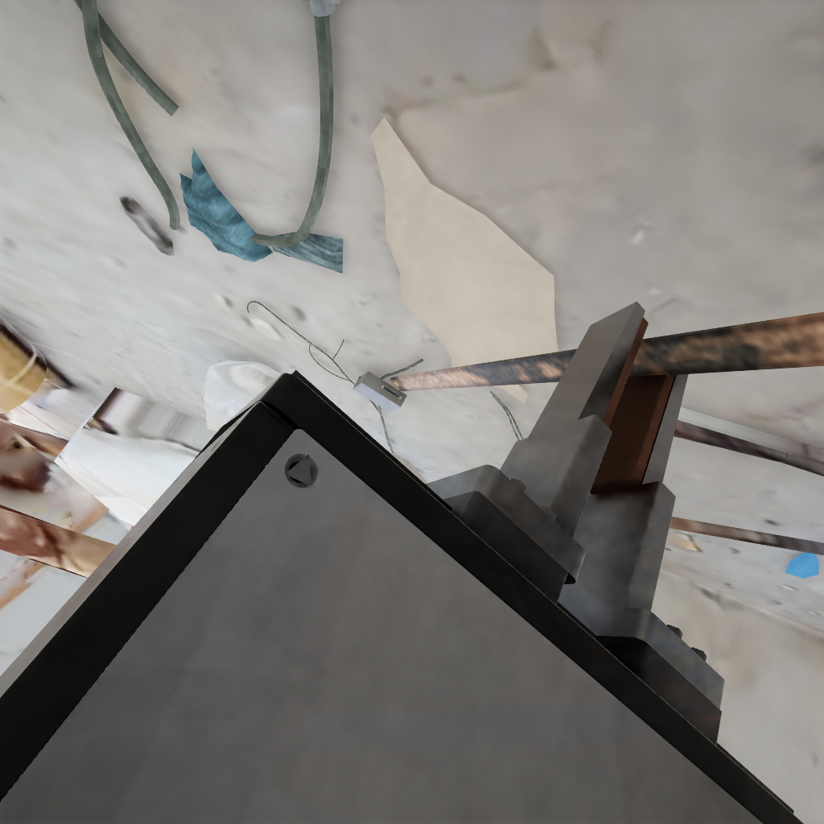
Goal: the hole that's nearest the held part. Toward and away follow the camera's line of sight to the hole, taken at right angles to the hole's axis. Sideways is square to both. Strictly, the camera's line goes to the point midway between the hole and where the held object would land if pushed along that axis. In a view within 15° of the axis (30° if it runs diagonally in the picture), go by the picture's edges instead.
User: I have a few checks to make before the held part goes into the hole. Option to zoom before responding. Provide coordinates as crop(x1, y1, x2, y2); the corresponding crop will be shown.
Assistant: crop(350, 330, 450, 430)
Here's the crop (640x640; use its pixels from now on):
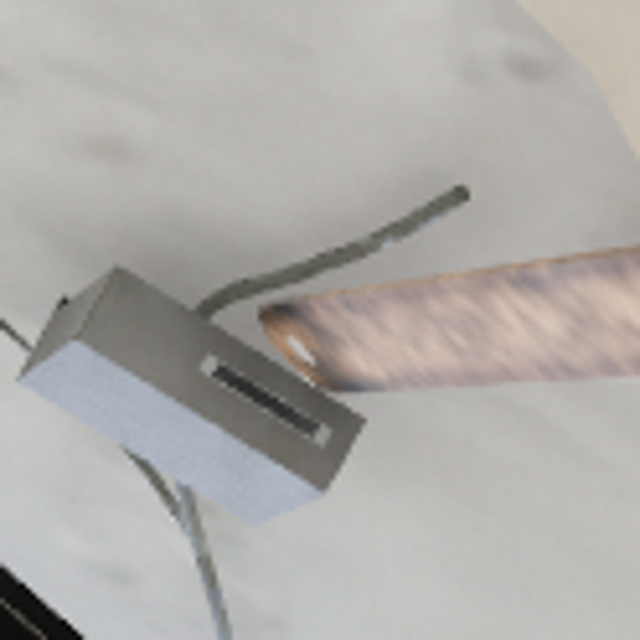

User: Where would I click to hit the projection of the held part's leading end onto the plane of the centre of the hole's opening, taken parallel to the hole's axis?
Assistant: (276, 353)

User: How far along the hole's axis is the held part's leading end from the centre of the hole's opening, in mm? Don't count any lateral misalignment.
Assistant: 3 mm

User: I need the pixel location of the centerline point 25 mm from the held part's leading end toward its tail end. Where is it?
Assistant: (357, 341)

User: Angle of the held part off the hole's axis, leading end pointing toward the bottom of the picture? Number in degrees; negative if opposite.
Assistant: -7

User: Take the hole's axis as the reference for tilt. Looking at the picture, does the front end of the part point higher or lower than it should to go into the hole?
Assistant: higher

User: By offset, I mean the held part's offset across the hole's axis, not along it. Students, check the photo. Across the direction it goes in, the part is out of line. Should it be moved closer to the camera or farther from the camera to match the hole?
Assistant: Closer

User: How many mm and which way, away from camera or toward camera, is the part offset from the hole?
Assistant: 3 mm away from the camera.

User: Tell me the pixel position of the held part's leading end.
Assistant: (284, 349)

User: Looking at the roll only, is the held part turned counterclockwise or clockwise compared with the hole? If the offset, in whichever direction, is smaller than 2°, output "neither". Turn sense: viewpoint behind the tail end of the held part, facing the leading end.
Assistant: Clockwise

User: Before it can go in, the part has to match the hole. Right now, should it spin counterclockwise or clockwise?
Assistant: counterclockwise

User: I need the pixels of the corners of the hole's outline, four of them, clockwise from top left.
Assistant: (218, 361), (320, 425), (313, 438), (211, 375)

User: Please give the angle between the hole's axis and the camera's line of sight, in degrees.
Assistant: 18

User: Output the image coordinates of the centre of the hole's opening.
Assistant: (266, 400)

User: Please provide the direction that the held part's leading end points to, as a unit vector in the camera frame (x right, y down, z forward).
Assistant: [-0.31, -0.02, 0.95]

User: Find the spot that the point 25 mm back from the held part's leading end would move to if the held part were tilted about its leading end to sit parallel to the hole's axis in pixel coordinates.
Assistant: (355, 309)

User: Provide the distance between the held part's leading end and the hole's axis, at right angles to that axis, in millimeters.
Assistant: 5
